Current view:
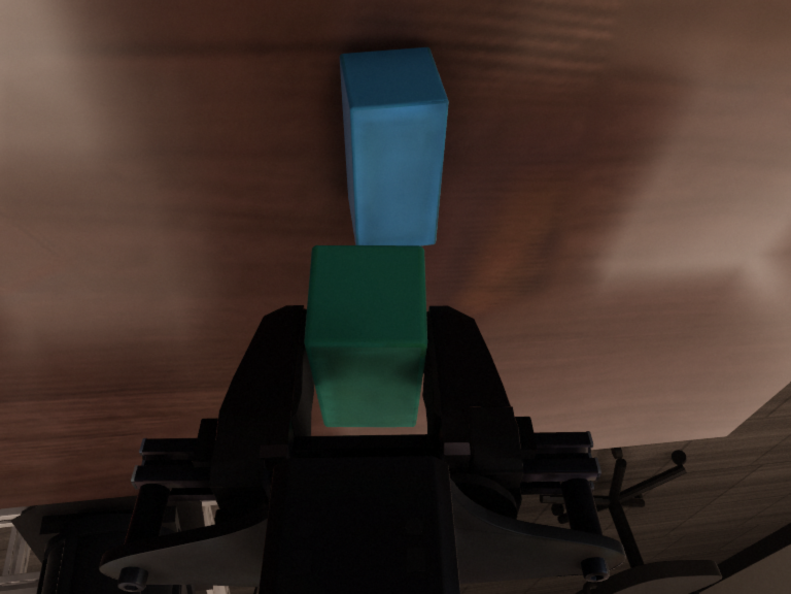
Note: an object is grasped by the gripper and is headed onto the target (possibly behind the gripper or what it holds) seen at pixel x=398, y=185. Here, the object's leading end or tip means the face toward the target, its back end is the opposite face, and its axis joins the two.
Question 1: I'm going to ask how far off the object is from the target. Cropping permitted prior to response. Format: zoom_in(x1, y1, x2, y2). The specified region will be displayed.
zoom_in(170, 10, 600, 440)
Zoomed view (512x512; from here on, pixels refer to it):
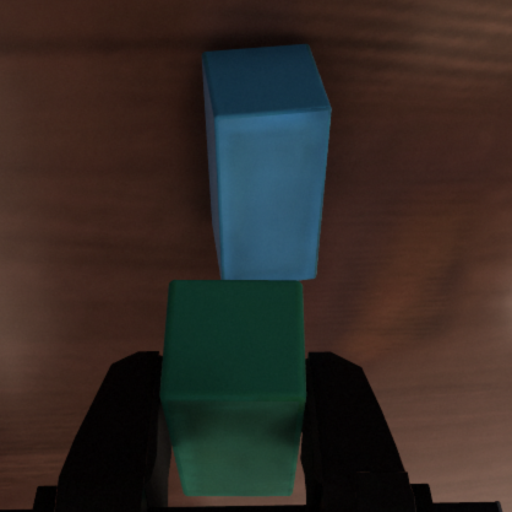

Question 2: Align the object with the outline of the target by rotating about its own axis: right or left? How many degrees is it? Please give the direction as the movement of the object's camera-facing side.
0°

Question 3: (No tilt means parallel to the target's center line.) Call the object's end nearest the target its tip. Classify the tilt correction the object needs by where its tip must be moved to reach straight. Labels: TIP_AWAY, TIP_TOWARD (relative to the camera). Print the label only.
TIP_AWAY

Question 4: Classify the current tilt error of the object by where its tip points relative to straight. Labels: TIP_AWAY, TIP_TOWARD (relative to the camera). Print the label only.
TIP_TOWARD

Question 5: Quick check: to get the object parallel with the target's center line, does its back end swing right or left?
Right

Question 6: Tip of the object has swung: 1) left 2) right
2

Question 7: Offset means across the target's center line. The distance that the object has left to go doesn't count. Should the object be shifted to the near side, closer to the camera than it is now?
Yes

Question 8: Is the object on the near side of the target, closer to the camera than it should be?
No
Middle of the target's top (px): (271, 208)
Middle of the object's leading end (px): (237, 347)
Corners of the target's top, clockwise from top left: (212, 116), (334, 106), (317, 280), (221, 291)
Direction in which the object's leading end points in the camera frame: [-0.01, -0.86, 0.50]
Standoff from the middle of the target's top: 35 mm
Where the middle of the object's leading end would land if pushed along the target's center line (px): (220, 249)
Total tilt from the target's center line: 12°
